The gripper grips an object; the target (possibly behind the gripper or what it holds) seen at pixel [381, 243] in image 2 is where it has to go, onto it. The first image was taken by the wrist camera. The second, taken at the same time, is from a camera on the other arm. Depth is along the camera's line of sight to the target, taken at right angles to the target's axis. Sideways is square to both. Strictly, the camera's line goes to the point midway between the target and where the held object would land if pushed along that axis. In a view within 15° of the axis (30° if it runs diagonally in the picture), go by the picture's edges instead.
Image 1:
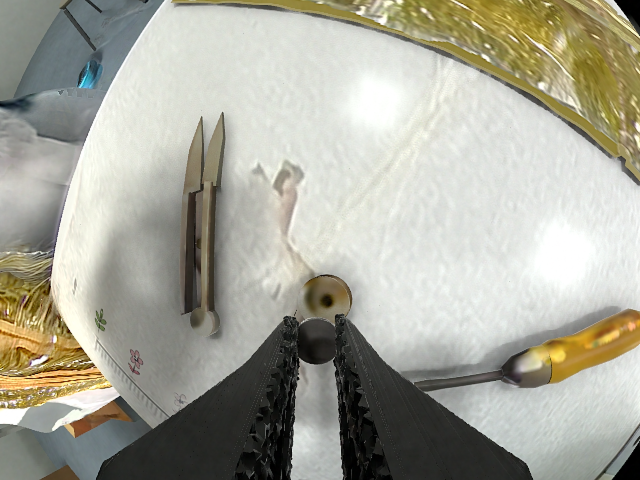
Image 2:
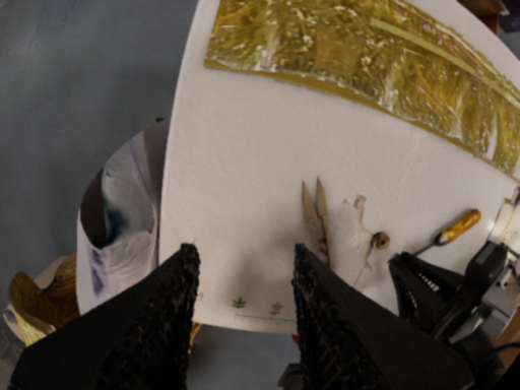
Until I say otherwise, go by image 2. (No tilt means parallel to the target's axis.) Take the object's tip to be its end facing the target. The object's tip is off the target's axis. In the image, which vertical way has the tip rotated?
Down

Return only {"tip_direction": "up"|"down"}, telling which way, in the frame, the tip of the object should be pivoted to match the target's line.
{"tip_direction": "up"}

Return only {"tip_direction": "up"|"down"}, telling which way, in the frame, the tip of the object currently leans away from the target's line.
{"tip_direction": "down"}

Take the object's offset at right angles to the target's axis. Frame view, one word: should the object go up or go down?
up

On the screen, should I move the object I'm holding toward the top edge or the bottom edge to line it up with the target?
top

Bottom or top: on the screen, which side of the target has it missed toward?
bottom

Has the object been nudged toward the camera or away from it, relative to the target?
Away from it

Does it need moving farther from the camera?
No.

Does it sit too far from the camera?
Yes.
